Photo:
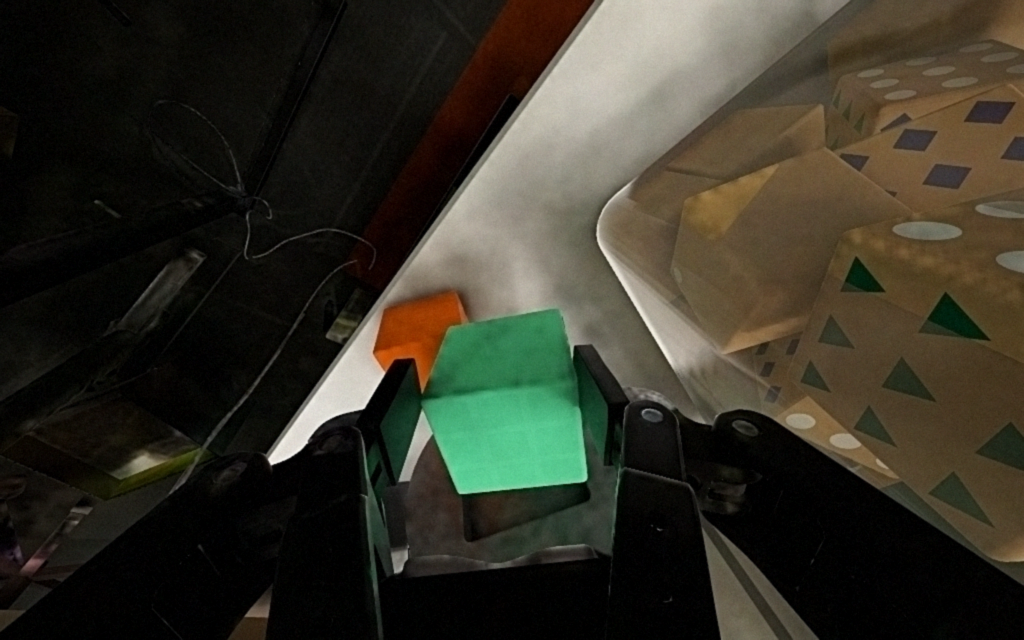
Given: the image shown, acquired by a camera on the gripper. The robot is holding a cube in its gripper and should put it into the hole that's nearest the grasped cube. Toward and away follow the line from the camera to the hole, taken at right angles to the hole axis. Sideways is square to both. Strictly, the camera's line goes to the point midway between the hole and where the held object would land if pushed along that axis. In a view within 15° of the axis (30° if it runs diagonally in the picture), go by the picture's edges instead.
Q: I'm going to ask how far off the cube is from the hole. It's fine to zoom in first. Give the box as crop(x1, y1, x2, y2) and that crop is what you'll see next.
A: crop(370, 280, 660, 570)
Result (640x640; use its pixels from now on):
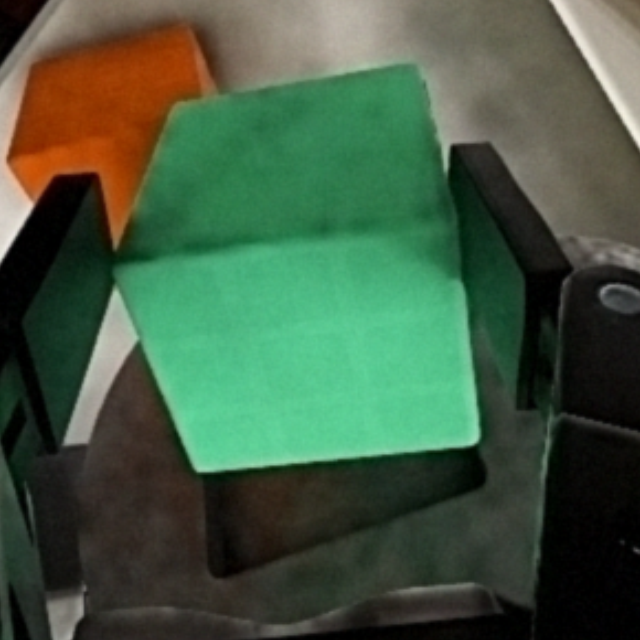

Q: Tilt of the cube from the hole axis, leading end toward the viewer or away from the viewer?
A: toward

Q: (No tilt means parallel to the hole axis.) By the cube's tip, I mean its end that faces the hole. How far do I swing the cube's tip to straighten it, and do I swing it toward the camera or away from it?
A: 4°, away from the camera

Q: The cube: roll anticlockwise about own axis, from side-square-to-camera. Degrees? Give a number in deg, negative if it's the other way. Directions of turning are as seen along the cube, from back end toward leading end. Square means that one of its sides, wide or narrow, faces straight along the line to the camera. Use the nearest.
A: -14

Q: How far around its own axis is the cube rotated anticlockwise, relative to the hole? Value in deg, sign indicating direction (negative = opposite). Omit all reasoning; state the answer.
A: -12

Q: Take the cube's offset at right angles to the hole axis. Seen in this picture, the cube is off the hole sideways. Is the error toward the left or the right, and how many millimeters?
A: Toward the right, 8 mm

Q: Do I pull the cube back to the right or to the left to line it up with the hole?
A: left
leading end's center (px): (333, 352)
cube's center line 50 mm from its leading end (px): (284, 187)
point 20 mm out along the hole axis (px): (300, 361)
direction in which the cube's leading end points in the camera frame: [0.21, 0.85, 0.48]

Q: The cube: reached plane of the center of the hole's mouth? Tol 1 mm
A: no
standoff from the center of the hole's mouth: 18 mm
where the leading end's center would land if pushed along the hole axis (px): (351, 392)
